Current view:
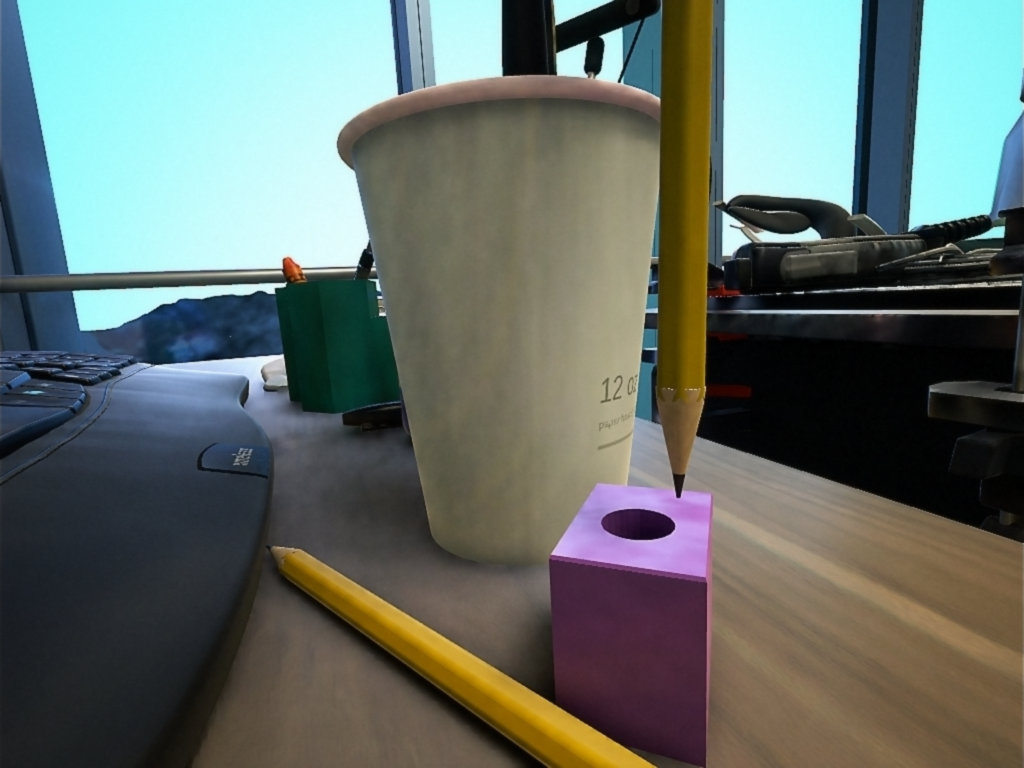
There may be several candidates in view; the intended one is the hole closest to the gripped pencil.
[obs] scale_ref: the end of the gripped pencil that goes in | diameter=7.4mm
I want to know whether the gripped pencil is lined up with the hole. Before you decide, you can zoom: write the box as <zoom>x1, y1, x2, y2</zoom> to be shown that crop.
<zoom>470, 270, 830, 630</zoom>
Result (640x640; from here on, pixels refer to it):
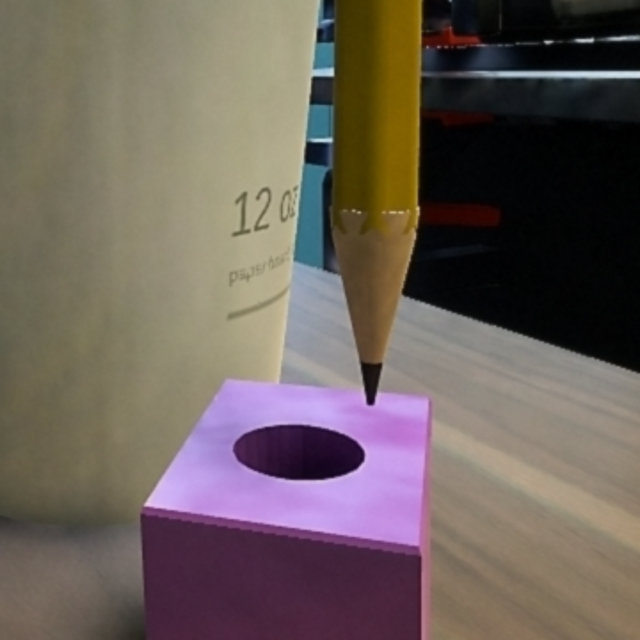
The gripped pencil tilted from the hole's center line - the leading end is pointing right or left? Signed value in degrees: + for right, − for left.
-1.3
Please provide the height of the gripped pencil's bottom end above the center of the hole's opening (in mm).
5.7 mm
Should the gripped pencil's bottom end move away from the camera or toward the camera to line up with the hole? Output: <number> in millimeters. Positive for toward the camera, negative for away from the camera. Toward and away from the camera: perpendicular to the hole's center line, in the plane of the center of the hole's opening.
-2.1
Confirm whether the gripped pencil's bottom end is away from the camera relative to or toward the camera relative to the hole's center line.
toward
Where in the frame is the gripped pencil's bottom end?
(370, 404)
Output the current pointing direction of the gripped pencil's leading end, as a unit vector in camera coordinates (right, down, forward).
[0.02, 0.99, 0.10]
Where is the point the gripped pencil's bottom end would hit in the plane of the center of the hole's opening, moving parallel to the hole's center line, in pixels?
(370, 465)
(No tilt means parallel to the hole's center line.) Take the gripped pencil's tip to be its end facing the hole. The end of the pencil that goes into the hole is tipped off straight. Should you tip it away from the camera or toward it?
away
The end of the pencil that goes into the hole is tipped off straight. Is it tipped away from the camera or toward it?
toward
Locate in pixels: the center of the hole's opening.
(297, 450)
